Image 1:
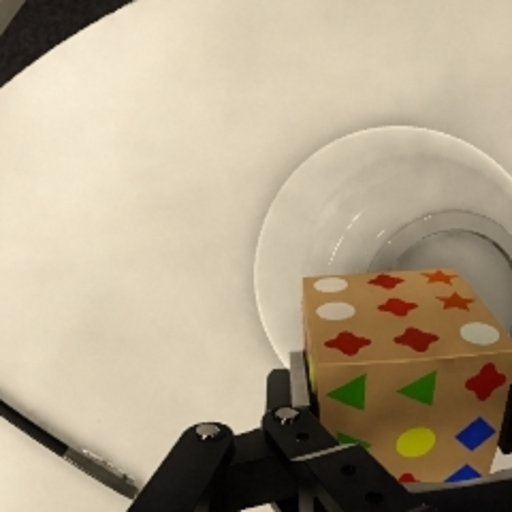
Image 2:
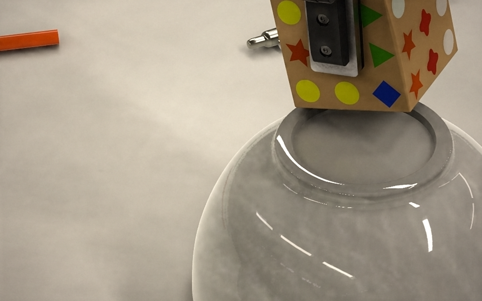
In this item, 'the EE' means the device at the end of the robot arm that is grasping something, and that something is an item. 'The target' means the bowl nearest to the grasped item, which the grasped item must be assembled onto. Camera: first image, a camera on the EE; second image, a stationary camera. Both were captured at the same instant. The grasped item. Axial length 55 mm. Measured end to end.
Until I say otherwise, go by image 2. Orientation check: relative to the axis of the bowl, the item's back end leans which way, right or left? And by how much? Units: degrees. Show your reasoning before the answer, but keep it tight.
Leading end at x=378, y=80
30 mm back along its center line: x=363, y=17
If it were straight, that would be at x=379, y=20
The difference has a component of 16.0 px left
At about 2.41 px/mm, that's 16.0 / 2.41 = 6.6 mm
Its back end leans asin(6.6 / 30) = 13° that way, so its leading end points right
Answer: Left, 13°

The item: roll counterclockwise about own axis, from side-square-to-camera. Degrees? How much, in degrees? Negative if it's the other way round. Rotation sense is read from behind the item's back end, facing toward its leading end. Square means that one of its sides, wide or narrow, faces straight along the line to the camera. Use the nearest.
-30

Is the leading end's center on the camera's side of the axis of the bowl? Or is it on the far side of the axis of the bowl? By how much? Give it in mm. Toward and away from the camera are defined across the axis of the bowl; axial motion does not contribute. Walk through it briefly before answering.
Image 2: leading end at x=378, y=80, bowl at x=363, y=145
Image 1: leading end at x=377, y=339, bowl at x=451, y=306
Let g be the gap along the axis, d the offset away from image 2's camera, and s the offset to the right in image 2
s ≈ 5.7 mm
In image 2 it looks 27.6 mm out along the axis: 0.8 g + 0.6 d = 27.6
In image 1 it looks 23.9 mm across the axis (down is positive): 0.84 d - 0.55 s = 23.9
Solving: g = 10.4 mm, d = 32.2 mm
Answer: Far side, 32.2 mm

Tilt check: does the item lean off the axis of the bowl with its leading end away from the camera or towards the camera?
Towards
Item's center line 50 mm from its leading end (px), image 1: x=410, y=430
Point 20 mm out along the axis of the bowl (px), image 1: x=471, y=318
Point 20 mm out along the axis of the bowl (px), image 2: x=363, y=105
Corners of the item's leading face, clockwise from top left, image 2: x=347, y=49, x=459, y=50, x=411, y=114, x=295, y=110
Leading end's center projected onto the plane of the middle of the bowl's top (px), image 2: x=377, y=100
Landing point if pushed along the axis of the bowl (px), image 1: x=371, y=332
